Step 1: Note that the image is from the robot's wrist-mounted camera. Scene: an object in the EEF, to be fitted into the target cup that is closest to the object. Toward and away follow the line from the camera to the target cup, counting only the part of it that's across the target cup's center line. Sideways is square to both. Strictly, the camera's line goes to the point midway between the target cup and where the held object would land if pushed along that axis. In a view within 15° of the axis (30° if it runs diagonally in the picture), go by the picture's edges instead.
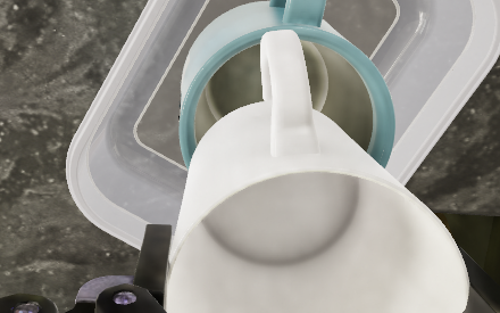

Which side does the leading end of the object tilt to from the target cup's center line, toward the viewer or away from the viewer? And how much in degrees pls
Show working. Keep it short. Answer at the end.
Leading end at [273, 184]
50 mm back along its center line: [292, 246]
If it were straight, that would be at [293, 253]
The difference has a component of 6.6 px toward the viewer
At about 3.1 px/mm, that's 6.6 / 3.1 = 2.1 mm
Its tail end leans asin(2.1 / 50) = 2° that way, so its leading end points away from the viewer
Answer: 2 degrees away

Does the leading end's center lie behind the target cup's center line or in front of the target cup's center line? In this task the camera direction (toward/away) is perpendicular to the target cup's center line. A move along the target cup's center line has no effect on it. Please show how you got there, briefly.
Leading end at [273, 184], target cup at [286, 133]
Gap along the axis ≈ 5.0 mm
Pushed straight in, it lands at [272, 178]
Its miss has a component of 39.4 px away from the viewer
Scale that way ≈ 2.45 px/mm
Offset = 39.4 / 2.45 = 16.1 mm
Answer: Behind

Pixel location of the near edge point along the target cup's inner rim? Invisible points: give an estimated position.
[255, 40]

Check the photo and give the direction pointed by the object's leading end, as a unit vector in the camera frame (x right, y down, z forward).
[0.07, -0.20, 0.98]

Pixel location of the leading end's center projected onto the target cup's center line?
[288, 137]
